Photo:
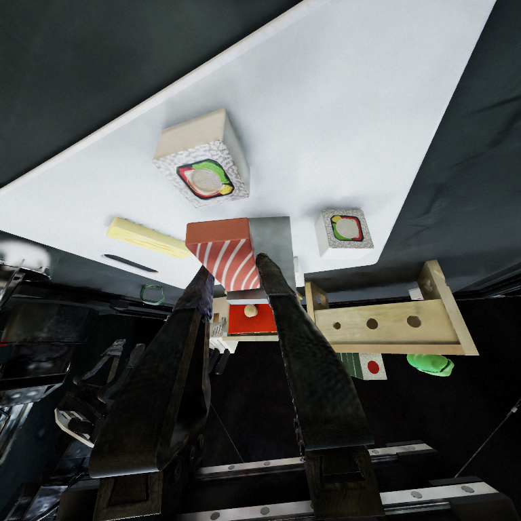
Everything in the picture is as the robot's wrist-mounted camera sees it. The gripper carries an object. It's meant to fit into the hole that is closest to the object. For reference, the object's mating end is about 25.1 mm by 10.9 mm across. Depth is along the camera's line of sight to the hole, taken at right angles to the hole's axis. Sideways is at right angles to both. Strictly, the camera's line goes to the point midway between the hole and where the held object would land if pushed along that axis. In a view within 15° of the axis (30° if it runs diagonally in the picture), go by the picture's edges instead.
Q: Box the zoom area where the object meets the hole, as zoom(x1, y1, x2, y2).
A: zoom(200, 220, 300, 320)
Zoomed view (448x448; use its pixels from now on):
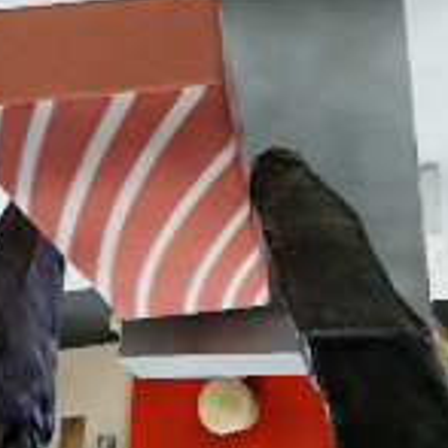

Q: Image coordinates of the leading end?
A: (194, 282)

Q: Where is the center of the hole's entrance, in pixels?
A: (250, 280)

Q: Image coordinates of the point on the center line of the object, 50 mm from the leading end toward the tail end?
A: (136, 164)

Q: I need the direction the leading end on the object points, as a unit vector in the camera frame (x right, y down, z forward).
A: [0.05, 0.39, 0.92]

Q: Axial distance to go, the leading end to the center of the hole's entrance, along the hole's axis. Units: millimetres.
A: 2.1 mm

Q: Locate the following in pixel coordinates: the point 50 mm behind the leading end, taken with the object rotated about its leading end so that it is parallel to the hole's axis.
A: (132, 161)

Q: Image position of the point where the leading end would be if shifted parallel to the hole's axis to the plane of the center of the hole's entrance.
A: (196, 286)

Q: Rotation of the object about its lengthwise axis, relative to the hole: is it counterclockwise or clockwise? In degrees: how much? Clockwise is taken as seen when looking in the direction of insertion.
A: Counterclockwise, 5°

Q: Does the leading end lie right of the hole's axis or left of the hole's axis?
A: Left

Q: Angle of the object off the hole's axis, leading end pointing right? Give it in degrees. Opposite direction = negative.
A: 0

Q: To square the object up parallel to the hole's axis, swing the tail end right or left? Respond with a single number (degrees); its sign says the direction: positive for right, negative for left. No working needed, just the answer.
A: 0

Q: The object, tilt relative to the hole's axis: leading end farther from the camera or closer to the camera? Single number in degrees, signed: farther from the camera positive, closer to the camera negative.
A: 1

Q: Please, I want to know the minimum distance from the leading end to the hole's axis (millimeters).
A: 9.3 mm
